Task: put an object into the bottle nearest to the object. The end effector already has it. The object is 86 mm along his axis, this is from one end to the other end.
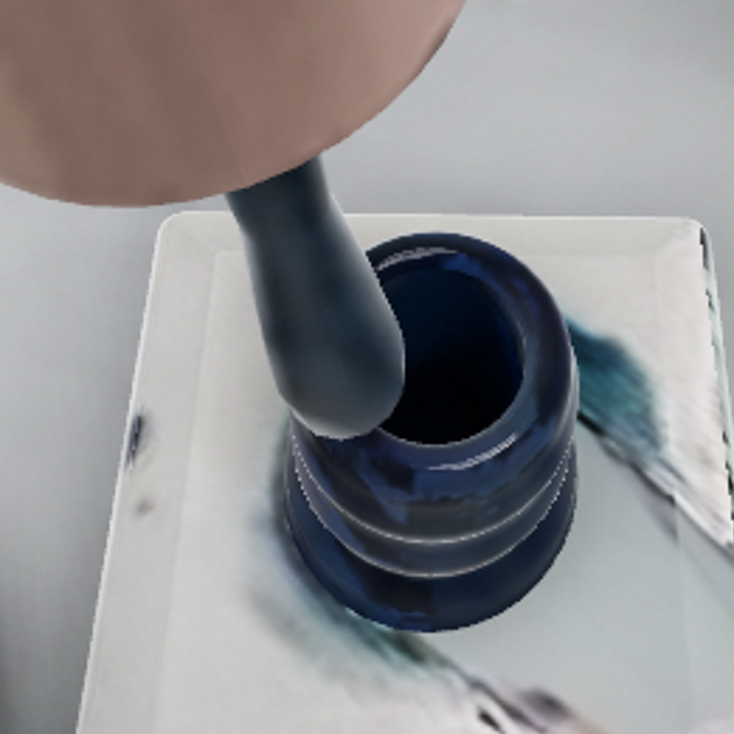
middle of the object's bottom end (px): x=351, y=394
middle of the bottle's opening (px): x=435, y=345
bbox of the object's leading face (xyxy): [293, 339, 409, 452]
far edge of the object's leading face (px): x=352, y=338
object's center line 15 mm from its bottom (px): x=270, y=167
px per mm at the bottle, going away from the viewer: 23.2
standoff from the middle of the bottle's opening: 4.7 mm
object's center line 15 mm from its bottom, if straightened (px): x=341, y=173
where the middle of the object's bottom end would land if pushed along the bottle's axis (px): x=354, y=448

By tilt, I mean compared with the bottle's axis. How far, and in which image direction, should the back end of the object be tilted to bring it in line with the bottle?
9° to the right

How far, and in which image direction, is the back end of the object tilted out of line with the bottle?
9° to the left

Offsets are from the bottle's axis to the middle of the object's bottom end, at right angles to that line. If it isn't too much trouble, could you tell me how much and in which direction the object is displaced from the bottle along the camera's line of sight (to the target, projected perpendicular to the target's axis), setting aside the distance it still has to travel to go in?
4.1 mm toward the camera

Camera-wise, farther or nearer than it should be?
Nearer

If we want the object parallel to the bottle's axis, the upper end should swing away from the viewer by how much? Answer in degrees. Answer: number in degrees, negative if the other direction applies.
-1

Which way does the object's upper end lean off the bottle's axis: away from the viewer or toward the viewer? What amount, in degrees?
1 deg away
